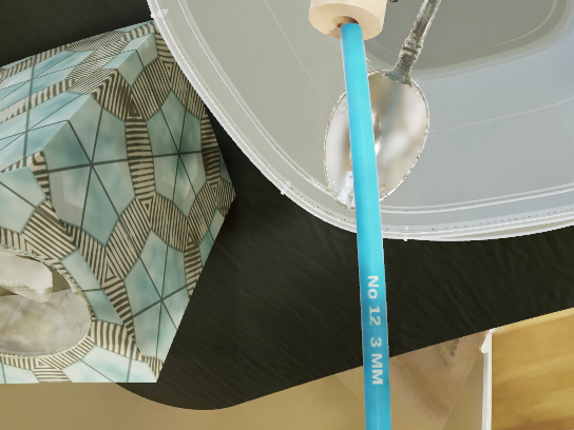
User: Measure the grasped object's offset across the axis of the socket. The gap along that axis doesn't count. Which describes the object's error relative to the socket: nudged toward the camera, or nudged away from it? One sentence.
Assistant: It's nudged away from the camera.
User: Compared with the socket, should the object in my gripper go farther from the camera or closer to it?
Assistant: It should go closer to the camera.
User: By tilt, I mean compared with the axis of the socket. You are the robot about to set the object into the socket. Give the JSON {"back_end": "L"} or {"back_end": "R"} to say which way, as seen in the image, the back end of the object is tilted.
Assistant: {"back_end": "R"}
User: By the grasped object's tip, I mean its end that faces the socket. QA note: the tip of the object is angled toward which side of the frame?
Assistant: Left
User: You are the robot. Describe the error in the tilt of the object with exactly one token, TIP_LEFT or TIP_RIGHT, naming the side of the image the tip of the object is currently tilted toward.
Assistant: TIP_LEFT
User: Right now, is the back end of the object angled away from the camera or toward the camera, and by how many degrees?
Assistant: Toward the camera, 6.5 degrees
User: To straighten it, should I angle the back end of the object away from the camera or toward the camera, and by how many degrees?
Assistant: Away from the camera, 6.5 degrees
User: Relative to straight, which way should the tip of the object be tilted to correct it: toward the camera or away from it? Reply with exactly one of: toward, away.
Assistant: toward
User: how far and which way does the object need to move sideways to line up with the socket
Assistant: 2.0 mm left
